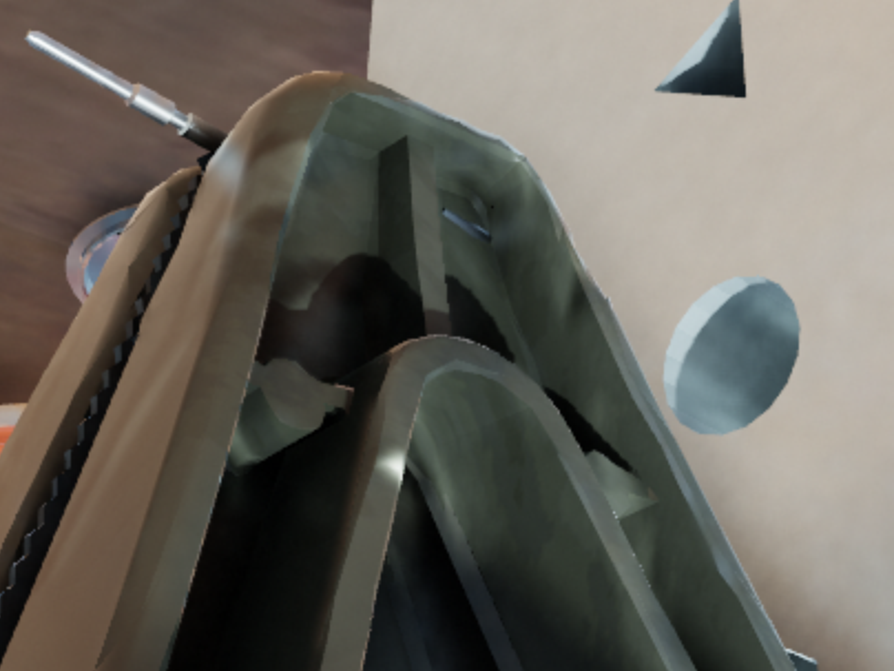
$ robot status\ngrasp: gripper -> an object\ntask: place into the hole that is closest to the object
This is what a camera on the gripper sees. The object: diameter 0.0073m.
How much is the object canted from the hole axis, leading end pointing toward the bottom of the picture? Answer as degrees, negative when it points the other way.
1
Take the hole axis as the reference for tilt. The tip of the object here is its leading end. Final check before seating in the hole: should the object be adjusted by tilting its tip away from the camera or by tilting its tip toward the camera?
It should be adjusted by tilting its tip 7° away from the camera.
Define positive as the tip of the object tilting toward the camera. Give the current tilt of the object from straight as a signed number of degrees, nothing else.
7
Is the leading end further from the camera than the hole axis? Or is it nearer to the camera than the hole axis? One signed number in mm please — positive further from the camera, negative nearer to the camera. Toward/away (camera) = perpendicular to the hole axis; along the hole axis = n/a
-4.3
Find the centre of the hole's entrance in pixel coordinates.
(729, 354)
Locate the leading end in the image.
(457, 278)
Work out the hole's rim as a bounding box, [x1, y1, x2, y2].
[662, 275, 800, 435]
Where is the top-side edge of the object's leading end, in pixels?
(496, 210)
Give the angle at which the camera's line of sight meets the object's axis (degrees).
60
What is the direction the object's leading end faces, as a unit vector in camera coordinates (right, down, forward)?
[0.78, 0.46, 0.42]
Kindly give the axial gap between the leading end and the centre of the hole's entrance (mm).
21.8
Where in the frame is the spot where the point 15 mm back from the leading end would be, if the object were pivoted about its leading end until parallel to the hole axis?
(204, 141)
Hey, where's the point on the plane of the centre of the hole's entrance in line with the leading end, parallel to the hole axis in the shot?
(750, 437)
